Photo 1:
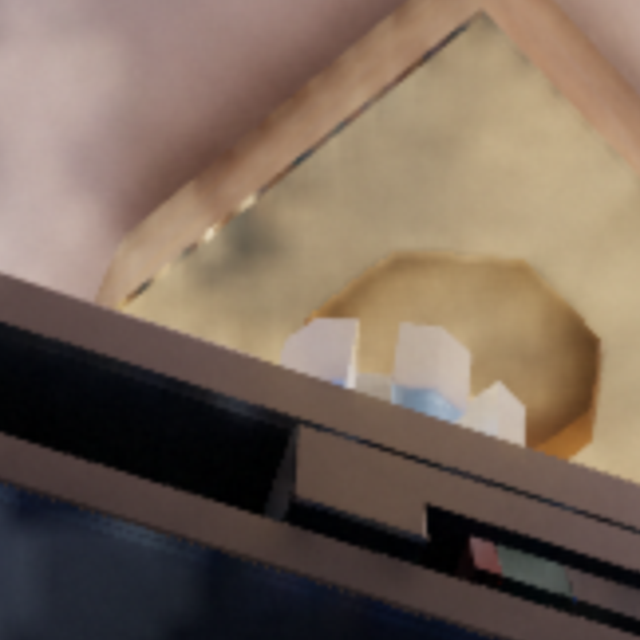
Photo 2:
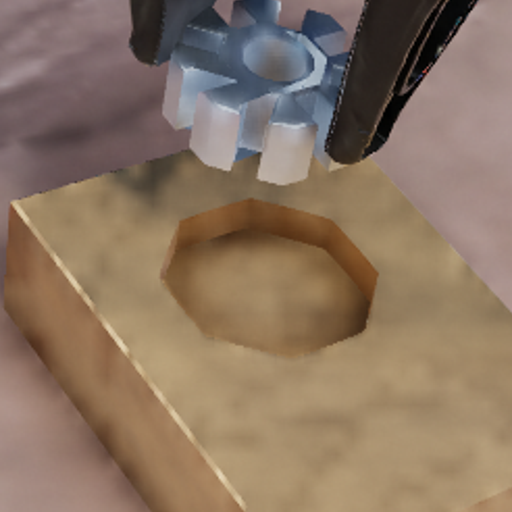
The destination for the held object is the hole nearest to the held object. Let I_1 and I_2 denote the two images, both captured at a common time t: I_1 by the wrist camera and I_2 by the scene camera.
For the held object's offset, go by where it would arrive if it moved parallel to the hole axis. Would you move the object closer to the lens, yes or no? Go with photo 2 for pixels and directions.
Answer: Yes
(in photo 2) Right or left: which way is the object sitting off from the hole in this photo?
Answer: left
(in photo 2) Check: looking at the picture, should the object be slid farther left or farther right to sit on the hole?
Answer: Farther right
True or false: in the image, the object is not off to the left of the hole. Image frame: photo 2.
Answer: False
